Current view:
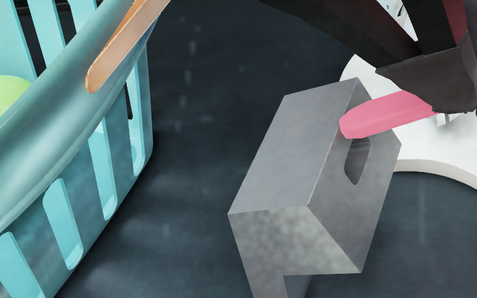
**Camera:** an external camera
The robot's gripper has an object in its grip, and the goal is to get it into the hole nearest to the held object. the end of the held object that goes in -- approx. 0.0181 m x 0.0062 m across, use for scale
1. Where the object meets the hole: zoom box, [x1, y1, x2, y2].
[270, 0, 460, 190]
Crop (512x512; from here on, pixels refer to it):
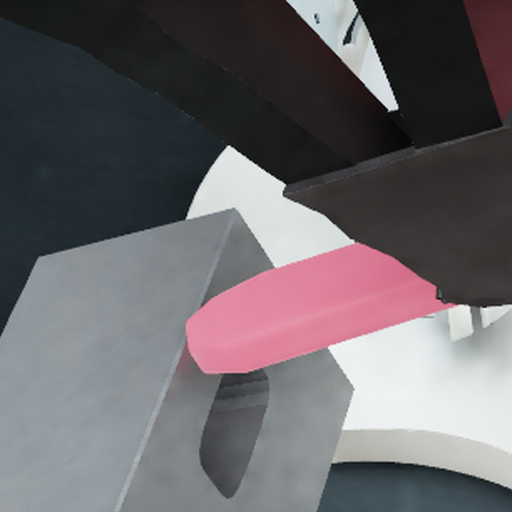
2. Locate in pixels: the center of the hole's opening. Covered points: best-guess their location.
x=235, y=420
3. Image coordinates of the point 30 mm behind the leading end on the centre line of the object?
x=397, y=282
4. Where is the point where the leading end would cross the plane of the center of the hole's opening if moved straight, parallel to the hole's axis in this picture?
x=189, y=338
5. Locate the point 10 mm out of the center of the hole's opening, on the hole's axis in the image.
x=299, y=409
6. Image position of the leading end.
x=199, y=336
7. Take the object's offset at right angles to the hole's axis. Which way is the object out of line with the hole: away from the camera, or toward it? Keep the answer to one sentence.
It is out of line toward the camera.
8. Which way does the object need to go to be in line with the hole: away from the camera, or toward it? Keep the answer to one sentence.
It needs to go away from the camera.
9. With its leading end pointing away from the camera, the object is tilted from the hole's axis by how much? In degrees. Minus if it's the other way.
3
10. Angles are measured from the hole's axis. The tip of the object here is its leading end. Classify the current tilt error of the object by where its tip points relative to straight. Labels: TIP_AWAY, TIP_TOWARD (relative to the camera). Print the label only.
TIP_AWAY
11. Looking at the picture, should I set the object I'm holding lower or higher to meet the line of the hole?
lower
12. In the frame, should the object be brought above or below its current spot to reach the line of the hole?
Below
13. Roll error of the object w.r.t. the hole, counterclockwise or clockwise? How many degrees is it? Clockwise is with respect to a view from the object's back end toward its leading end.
clockwise, 9°
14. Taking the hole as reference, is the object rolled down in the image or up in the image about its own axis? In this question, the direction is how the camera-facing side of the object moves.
up
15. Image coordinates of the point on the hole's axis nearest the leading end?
x=245, y=418
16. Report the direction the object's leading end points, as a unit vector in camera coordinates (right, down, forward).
[-0.70, 0.19, 0.69]
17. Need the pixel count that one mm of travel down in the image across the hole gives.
7.3
